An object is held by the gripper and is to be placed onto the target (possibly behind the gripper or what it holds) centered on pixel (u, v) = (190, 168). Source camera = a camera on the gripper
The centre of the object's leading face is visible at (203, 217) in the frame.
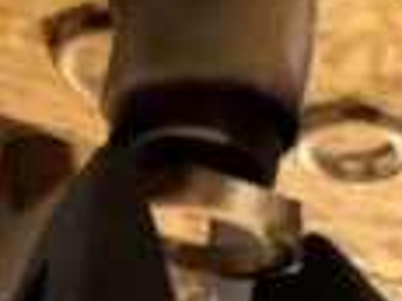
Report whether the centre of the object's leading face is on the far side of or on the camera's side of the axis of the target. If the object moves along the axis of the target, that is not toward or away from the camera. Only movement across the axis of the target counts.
far side

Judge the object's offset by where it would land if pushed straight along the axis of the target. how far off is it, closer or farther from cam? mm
farther, 7.5 mm

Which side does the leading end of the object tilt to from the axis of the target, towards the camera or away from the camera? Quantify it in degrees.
towards, 1 degree

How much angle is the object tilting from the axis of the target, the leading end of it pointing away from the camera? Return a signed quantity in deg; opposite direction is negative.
-1
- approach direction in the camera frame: [0.14, -0.89, 0.43]
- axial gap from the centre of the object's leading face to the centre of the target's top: 2.8 mm
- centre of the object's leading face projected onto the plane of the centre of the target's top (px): (206, 198)
